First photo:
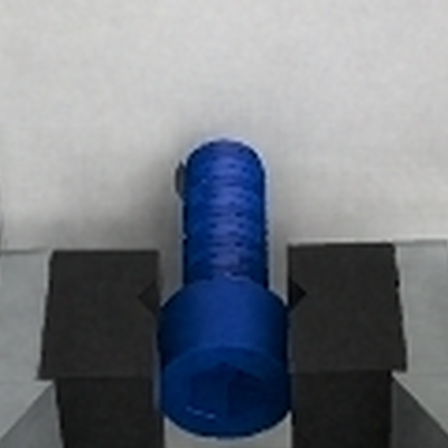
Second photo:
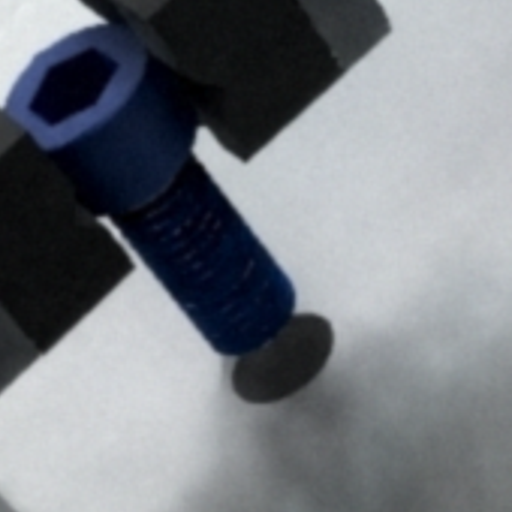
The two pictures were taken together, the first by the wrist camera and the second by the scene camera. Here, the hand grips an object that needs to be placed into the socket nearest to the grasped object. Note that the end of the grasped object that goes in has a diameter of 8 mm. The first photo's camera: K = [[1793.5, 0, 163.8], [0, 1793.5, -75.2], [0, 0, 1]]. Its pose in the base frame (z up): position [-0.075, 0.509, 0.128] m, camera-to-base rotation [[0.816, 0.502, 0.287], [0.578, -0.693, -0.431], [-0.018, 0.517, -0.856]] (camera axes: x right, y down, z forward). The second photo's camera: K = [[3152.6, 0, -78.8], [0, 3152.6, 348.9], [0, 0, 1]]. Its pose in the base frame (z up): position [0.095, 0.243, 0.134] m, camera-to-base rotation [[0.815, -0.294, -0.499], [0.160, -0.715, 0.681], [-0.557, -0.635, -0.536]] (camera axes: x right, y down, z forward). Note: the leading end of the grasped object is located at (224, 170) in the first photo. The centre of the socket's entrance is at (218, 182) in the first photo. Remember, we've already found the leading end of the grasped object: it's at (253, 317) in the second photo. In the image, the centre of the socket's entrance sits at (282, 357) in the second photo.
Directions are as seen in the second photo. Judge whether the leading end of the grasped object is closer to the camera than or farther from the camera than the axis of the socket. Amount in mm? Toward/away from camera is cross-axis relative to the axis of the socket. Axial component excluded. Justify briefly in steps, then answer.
The second photo: leading end at (253, 317), socket at (282, 357)
The first photo: leading end at (224, 170), socket at (218, 182)
Let g be the gap along the axis, d the offset away from the second photo's camera, and s the offset to the right in the second photo
s ≈ 0.2 mm
In the second photo it looks 3.8 mm out along the axis: 0.8 g + 0.6 d = 3.8
In the first photo it looks -1.2 mm out along the axis: 0.63 g - 0.77 d + 0.09 s = -1.2
Solving: g = 2.2 mm, d = 3.4 mm
So: farther, 3.4 mm
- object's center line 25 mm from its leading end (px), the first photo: (225, 365)
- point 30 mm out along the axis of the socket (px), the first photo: (221, 401)
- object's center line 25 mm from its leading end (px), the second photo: (94, 113)
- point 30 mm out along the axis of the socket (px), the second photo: (78, 97)
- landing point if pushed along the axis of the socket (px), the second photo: (267, 335)
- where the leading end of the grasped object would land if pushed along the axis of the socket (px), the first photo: (224, 156)

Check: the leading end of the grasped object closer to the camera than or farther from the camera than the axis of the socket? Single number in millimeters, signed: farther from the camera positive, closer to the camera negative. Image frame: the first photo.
-3.4

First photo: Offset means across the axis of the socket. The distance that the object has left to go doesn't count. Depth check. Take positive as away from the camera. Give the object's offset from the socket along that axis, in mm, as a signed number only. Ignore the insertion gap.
-3.4

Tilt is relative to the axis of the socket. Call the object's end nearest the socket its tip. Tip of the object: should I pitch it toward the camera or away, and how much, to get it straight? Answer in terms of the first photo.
Away, 4°

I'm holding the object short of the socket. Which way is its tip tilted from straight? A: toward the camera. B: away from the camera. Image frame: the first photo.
A

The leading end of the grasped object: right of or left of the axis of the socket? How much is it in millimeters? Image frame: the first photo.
right, 0.6 mm
